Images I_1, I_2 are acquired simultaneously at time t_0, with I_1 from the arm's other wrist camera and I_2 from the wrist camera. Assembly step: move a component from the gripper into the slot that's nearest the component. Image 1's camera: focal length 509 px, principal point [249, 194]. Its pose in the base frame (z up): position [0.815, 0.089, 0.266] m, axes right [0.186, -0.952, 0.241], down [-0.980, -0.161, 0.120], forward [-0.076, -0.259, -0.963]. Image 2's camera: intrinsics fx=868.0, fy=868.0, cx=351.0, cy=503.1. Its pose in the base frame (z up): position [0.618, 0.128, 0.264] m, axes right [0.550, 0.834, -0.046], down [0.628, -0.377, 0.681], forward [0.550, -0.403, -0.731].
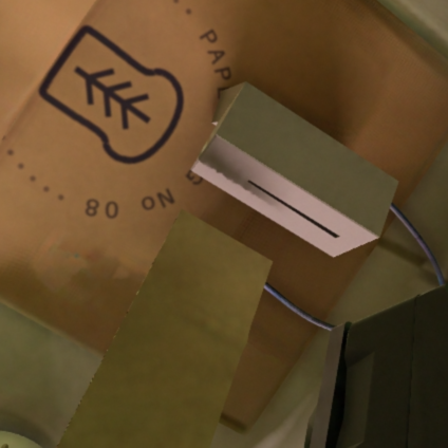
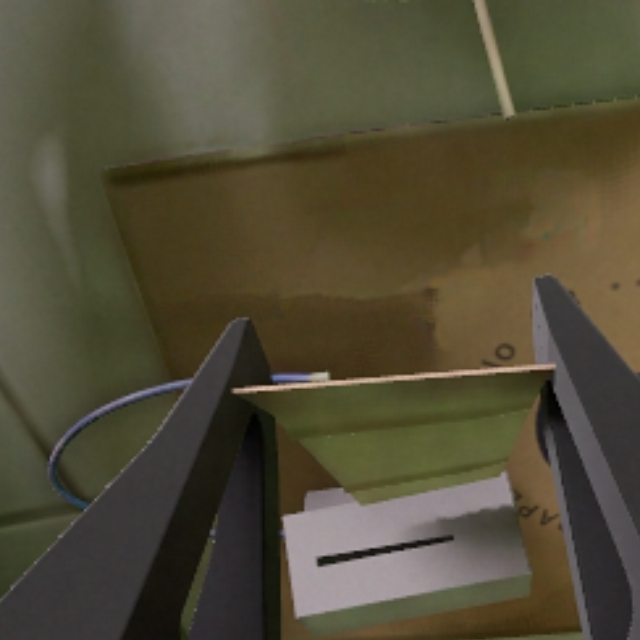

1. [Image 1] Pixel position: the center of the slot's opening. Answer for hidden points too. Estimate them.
[293, 209]
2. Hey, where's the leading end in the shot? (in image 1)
[227, 235]
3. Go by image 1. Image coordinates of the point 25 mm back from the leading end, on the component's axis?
[207, 283]
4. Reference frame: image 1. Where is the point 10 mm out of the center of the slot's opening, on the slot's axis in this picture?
[284, 228]
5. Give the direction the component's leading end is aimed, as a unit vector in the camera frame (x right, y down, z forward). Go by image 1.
[0.28, -0.68, 0.68]
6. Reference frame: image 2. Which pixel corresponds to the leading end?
[430, 490]
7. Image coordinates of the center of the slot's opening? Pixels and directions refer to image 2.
[384, 549]
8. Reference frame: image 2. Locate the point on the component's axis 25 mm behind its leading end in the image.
[427, 481]
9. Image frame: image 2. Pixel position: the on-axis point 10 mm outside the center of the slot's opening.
[380, 539]
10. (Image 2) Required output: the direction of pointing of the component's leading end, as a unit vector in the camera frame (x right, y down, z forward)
[0.12, 0.09, 0.99]
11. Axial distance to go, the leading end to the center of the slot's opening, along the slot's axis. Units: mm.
22.5 mm
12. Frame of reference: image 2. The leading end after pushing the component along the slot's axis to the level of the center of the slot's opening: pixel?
[435, 514]
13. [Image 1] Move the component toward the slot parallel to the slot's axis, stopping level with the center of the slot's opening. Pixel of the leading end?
[249, 193]
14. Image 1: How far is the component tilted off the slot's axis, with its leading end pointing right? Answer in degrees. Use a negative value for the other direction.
-4
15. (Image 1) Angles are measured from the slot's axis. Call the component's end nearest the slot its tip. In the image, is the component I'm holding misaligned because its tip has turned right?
No
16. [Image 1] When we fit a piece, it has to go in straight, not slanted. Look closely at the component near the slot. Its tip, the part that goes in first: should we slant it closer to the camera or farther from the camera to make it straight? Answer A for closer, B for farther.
A
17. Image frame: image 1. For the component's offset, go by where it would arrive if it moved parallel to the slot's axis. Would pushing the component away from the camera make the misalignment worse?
Yes
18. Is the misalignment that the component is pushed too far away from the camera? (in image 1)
Yes
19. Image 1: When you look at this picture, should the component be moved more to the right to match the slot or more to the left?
right
